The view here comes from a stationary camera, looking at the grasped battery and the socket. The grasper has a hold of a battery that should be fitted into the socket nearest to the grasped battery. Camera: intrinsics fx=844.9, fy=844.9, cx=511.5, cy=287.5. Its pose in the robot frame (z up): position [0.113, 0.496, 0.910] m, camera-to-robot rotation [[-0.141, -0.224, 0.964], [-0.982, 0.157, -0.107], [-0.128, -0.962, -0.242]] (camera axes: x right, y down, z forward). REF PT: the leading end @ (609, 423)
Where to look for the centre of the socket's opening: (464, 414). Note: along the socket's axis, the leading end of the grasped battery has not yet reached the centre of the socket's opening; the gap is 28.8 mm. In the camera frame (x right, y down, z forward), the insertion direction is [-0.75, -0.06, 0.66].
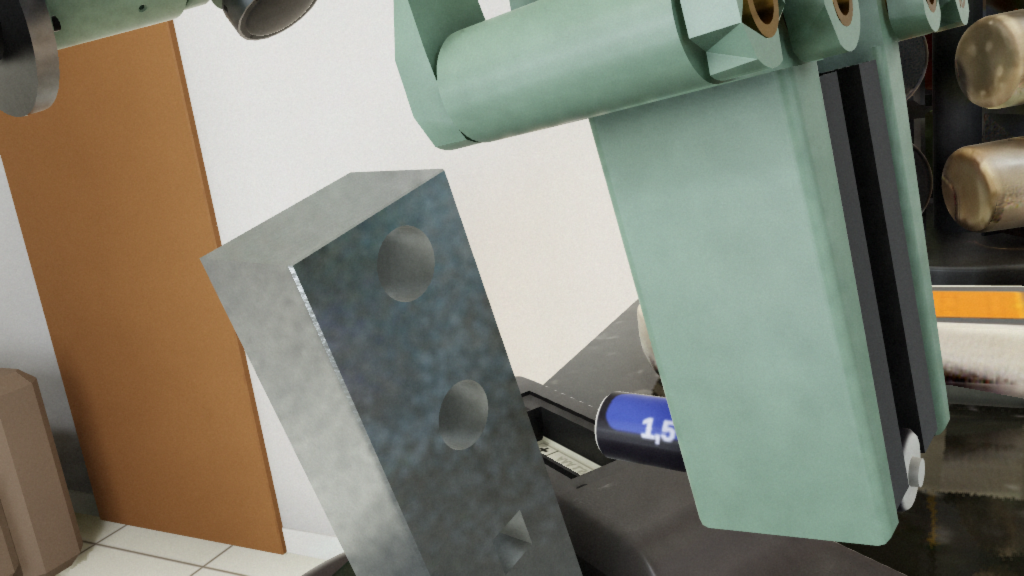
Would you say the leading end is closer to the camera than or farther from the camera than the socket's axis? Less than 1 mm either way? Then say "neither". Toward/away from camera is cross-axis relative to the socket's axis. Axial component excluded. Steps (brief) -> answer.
Leading end at (609, 423), socket at (464, 414)
Gap along the axis ≈ 28.8 mm
Pushed straight in, it lands at (474, 396)
Its miss has a component of 5.6 px farther from the camera
Scale that way ≈ 3.85 px/mm
Offset = 5.6 / 3.85 = 1.5 mm
Final answer: farther
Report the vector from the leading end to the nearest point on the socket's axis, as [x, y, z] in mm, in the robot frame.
[-2.0, 2.3, -2.4]
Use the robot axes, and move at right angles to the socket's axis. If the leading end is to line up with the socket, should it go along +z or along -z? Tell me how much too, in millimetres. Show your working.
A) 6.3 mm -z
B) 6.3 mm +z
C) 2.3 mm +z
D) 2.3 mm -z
Move down in the image ≈ 3.5 mm, along [-0.33, 0.37, -0.87]
Move farther from the camera ≈ -1.5 mm, along [0.57, -0.65, -0.50]
z: 3.5 × -0.87 + -1.5 × -0.5 = -2.3 mm
Final answer: D
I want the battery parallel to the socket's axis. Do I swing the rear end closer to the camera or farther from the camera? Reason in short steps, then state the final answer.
Leading end at (609, 423)
30 mm back along its center line: (803, 454)
If it were straight, that would be at (798, 462)
The difference has a component of 4.3 px farther from the camera
At about 2.9 px/mm, that's 4.3 / 2.9 = 1.5 mm
Its rear end leans asin(1.5 / 30) = 3° that way, so its leading end points closer to the camera
Final answer: closer
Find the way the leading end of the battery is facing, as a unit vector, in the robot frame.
[0.71, 0.71, -0.01]
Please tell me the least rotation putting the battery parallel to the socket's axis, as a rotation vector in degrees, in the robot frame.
[0, 0, -4]
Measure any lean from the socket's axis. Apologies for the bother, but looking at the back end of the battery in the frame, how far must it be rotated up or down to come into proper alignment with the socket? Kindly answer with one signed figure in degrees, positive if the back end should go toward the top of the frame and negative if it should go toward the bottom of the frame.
-2°
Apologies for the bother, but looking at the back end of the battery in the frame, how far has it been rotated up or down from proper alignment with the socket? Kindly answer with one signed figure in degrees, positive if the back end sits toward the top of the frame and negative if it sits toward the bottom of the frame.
+2°
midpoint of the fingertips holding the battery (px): (827, 448)
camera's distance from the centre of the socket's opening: 15.0 cm
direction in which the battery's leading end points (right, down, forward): [-0.79, -0.04, 0.61]
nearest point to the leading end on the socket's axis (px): (599, 445)
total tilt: 4°
